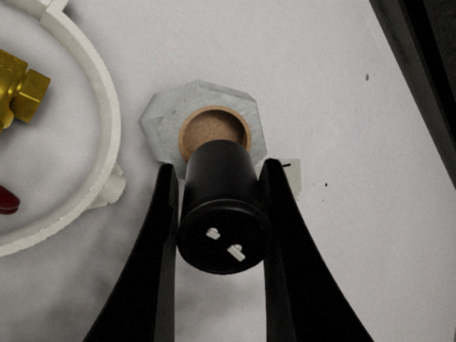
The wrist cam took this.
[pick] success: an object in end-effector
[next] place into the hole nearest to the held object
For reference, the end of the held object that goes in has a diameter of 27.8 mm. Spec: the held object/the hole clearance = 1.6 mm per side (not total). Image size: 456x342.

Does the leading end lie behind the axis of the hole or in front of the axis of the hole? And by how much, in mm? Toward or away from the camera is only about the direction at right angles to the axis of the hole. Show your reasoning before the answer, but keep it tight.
Leading end at [220, 167], hole at [215, 142]
Gap along the axis ≈ 18.5 mm
Pushed straight in, it lands at [217, 152]
Its miss has a component of 11.0 px away from the viewer
Scale that way ≈ 1.98 px/mm
Offset = 11.0 / 1.98 = 5.6 mm
Final answer: behind, 5.6 mm
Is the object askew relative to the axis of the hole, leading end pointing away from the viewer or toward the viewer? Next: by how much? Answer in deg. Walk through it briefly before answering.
Leading end at [220, 167]
30 mm back along its center line: [223, 213]
If it were straight, that would be at [227, 203]
The difference has a component of 9.4 px away from the viewer
At about 2.59 px/mm, that's 9.4 / 2.59 = 3.6 mm
Its rear end leans asin(3.6 / 30) = 7° that way, so its leading end points toward the viewer
Final answer: toward, 7°
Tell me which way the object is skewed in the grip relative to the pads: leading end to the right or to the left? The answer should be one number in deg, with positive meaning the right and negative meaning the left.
0
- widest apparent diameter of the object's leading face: 65 px
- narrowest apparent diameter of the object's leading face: 56 px
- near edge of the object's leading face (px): [214, 138]
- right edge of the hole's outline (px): [247, 135]
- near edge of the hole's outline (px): [208, 110]
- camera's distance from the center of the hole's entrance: 13.8 cm
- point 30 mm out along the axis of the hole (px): [220, 166]
